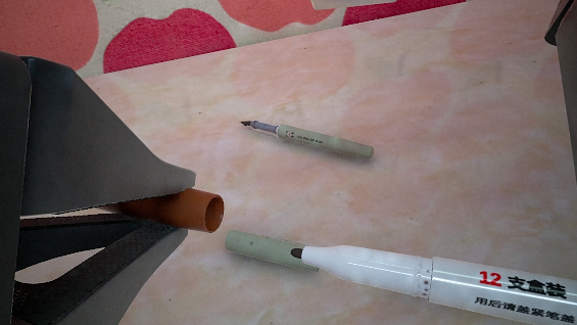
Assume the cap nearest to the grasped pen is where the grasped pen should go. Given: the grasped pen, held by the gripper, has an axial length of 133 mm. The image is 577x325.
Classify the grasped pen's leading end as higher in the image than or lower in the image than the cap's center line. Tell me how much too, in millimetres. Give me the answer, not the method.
Lower, 5.2 mm

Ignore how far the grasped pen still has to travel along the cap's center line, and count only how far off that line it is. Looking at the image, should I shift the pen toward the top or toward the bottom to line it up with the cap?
Shift it toward the top of the image.

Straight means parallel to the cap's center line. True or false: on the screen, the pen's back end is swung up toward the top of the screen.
True

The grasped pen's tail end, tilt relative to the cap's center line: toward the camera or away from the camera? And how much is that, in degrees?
Away, 3°

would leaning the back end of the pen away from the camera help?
no
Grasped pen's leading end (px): (290, 251)
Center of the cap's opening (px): (214, 213)
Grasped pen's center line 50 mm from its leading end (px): (518, 295)
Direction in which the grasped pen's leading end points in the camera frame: [-0.93, -0.11, 0.34]
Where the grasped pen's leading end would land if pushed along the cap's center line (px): (211, 233)
